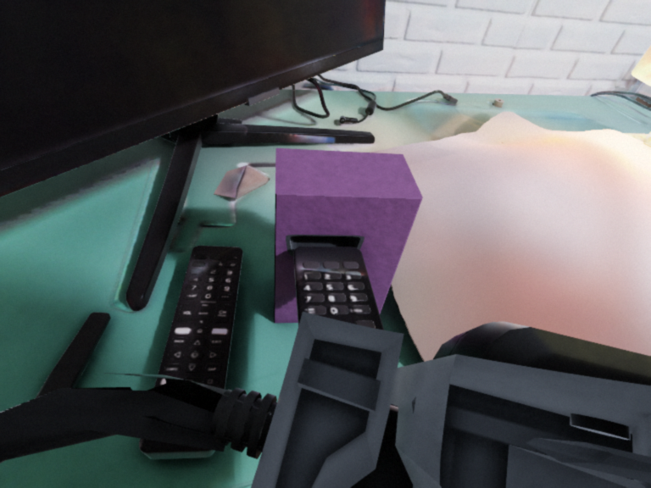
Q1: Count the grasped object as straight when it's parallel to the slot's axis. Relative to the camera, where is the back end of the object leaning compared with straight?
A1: Toward the camera
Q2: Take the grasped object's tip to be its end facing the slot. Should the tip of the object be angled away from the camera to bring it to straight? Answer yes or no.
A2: no
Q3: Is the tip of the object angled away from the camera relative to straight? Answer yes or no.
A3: yes
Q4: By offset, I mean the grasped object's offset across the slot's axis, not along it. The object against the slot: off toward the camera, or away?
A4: away
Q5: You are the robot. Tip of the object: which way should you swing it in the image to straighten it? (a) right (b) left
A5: a
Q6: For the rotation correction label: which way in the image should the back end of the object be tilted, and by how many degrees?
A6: Left, 2°
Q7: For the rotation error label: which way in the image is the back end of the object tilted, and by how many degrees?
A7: Right, 2°
